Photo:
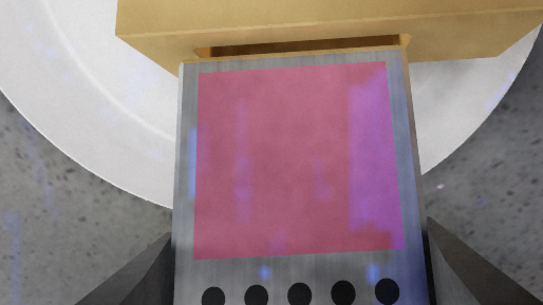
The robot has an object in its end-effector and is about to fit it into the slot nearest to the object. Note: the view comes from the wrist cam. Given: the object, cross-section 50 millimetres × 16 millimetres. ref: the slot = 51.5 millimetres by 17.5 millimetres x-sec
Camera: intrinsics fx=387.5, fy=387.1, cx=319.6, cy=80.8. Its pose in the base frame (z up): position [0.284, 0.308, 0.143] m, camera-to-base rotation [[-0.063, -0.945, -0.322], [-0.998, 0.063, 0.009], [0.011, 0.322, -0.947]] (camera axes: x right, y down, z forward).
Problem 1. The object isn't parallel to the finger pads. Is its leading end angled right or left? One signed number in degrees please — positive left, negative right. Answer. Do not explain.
0

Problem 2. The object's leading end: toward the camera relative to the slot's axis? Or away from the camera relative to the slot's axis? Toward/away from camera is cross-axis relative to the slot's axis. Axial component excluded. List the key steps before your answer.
Leading end at [294, 61], slot at [303, 53]
Gap along the axis ≈ 3.5 mm
Pushed straight in, it lands at [294, 47]
Its miss has a component of 6.5 px toward the camera
Scale that way ≈ 1.37 px/mm
Offset = 6.5 / 1.37 = 4.7 mm
So: Toward

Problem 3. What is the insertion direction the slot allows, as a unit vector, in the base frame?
[0.83, 0.00, -0.55]

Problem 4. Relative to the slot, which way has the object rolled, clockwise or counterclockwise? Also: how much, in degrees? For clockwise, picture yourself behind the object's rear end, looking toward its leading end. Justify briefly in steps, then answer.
Across its leading end, its midline runs from [190, 67] to [400, 53]
Matched to the slot, that would run from [189, 67] to [400, 54]
So it's rolled about 1° counterclockwise
So: Counterclockwise, 1°

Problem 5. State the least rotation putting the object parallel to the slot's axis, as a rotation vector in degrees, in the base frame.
[0, -1, 0]

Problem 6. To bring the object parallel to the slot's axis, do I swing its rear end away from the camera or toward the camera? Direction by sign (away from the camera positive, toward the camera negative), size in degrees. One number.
1

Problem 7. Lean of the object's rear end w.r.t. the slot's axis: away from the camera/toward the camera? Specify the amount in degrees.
Toward, 1°

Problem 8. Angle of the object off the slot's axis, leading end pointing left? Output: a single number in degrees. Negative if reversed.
0

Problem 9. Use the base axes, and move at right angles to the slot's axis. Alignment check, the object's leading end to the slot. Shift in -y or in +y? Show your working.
Move right ≈ 2.3 mm, along [-0.03, -1.00, -0.05]
Move away from the camera ≈ 4.7 mm, along [-0.55, 0.06, -0.83]
y: 2.3 × -1.0 + 4.7 × 0.06 = -2.0 mm
So: -y

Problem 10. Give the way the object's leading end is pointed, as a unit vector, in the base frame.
[0.83, 0.00, -0.56]

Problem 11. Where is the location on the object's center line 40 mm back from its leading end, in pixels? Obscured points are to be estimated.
[301, 242]

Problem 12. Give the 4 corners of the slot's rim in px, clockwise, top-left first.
[189, 48], [413, 33], [400, 57], [211, 69]

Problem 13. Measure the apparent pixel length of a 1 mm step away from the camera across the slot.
1.3

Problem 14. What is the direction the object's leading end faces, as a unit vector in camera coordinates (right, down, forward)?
[-0.05, -0.96, 0.26]
